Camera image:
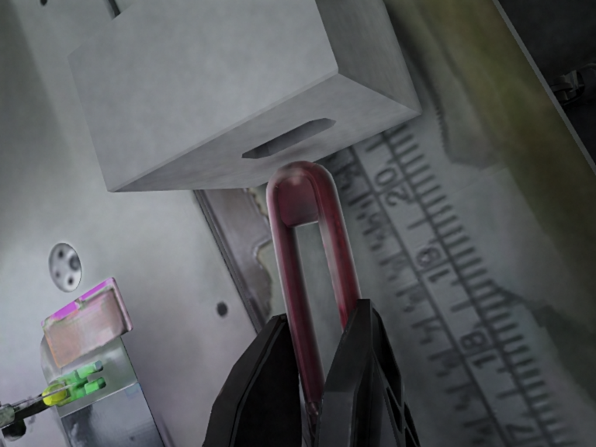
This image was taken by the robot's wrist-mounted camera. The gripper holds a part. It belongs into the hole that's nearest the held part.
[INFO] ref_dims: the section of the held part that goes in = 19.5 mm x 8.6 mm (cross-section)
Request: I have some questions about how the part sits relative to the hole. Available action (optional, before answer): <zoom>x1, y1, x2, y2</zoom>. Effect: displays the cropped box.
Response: <zoom>190, 107, 530, 447</zoom>
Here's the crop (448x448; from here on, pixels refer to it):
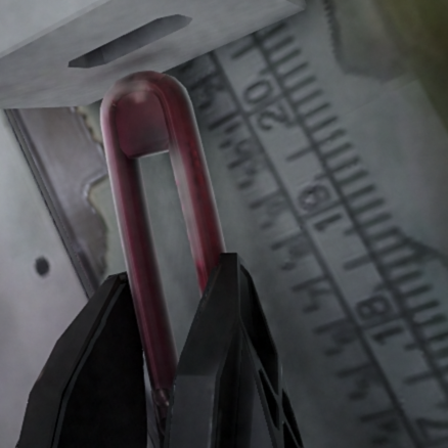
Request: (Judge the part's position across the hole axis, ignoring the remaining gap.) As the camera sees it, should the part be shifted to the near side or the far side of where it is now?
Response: the near side
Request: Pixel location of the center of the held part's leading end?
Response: [138, 73]
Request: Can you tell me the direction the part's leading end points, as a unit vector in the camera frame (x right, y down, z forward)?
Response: [-0.19, -0.98, 0.07]
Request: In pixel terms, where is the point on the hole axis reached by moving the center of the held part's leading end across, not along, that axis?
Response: [133, 56]
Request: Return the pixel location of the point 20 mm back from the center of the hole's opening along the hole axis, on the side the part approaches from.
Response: [164, 150]
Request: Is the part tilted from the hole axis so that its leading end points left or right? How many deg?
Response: Right, 7.2 deg
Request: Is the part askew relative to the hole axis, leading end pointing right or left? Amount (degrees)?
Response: Right, 7.2 deg
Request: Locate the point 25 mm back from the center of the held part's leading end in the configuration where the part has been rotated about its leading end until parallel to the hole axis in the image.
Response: [177, 191]
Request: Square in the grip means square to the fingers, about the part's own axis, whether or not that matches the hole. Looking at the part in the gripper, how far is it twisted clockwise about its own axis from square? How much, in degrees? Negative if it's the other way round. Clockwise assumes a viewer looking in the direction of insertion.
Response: 6.6
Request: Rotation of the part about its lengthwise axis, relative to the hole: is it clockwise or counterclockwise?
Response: Clockwise
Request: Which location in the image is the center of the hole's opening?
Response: [129, 43]
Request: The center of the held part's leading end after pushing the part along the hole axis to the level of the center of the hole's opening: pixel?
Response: [134, 62]
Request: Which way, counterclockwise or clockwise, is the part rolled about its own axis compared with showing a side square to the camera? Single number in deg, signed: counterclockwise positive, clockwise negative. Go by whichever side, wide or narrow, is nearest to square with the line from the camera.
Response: 23.0
